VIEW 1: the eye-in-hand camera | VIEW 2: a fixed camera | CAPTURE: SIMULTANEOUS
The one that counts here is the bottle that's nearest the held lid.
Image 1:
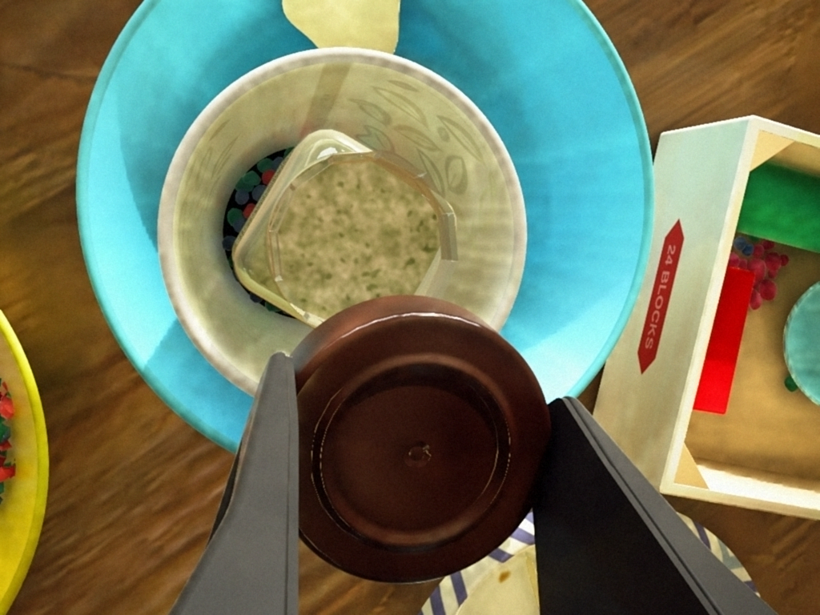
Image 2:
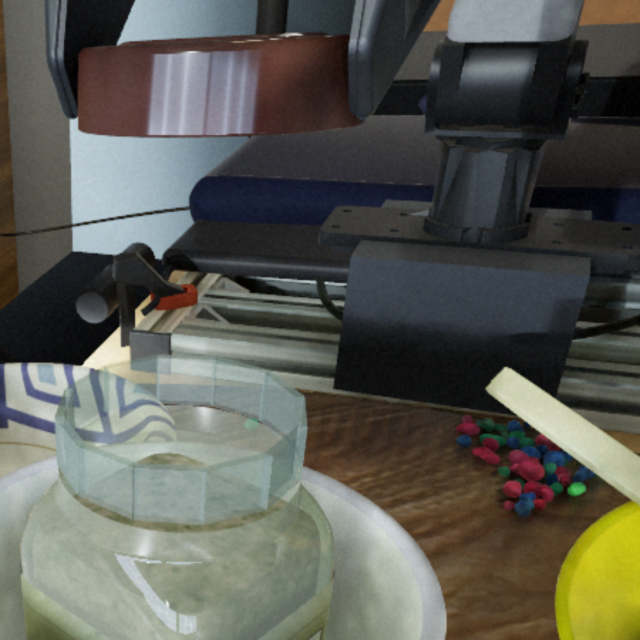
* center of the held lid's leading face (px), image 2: [217, 125]
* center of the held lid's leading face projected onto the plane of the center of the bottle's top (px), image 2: [206, 333]
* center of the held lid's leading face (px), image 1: [400, 426]
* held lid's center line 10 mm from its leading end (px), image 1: [413, 449]
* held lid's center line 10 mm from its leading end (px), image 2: [221, 56]
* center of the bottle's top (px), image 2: [179, 406]
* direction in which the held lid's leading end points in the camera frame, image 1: [-0.21, -0.23, 0.95]
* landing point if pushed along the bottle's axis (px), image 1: [366, 385]
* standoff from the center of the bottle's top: 35.8 mm
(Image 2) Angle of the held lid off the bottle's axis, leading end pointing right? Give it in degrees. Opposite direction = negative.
-1
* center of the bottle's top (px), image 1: [366, 246]
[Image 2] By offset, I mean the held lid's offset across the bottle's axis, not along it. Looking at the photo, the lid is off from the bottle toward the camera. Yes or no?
No
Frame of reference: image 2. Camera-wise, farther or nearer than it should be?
Farther
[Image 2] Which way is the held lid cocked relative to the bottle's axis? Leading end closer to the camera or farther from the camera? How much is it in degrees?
closer, 7°
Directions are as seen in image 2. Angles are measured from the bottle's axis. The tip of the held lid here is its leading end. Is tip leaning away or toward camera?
toward
